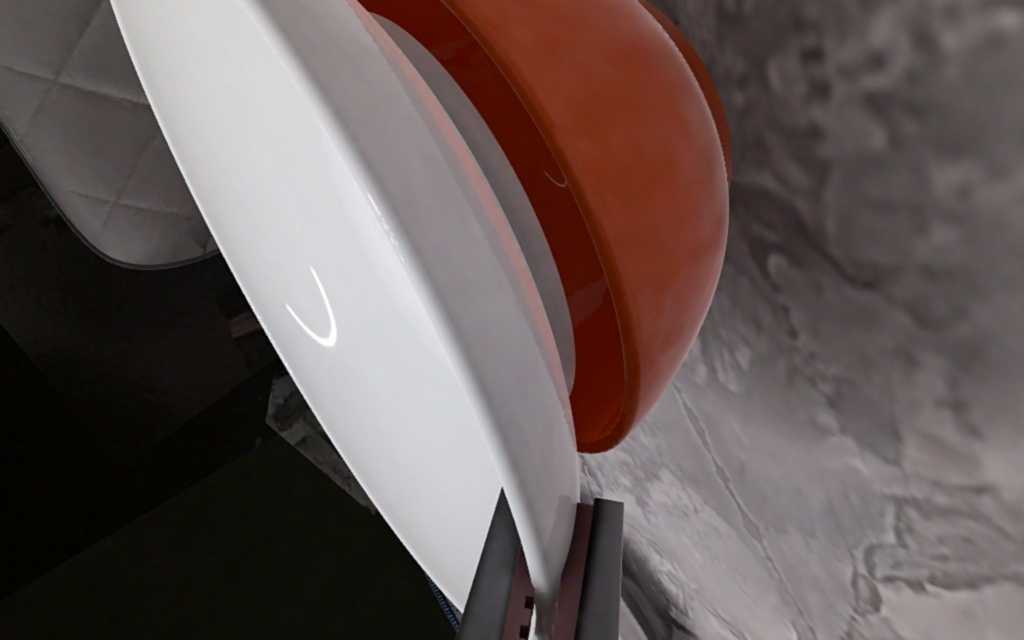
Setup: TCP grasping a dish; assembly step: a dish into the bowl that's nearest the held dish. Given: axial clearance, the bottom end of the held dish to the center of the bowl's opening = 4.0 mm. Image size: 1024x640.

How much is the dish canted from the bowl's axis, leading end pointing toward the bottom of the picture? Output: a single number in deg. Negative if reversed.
1.0
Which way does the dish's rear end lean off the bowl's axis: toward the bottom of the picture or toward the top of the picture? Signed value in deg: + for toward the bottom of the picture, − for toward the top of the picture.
-1.0
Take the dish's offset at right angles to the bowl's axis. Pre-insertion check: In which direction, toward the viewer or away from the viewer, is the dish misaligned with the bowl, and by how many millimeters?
Toward the viewer, 5 mm
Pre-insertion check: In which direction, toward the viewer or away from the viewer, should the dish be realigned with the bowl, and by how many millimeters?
Away from the viewer, 5 mm
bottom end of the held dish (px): (441, 226)
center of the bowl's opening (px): (449, 220)
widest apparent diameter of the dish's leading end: 451 px
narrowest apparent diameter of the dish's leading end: 149 px
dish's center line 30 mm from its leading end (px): (308, 296)
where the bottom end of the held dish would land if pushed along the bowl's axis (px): (457, 217)
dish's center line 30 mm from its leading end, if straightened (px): (309, 298)
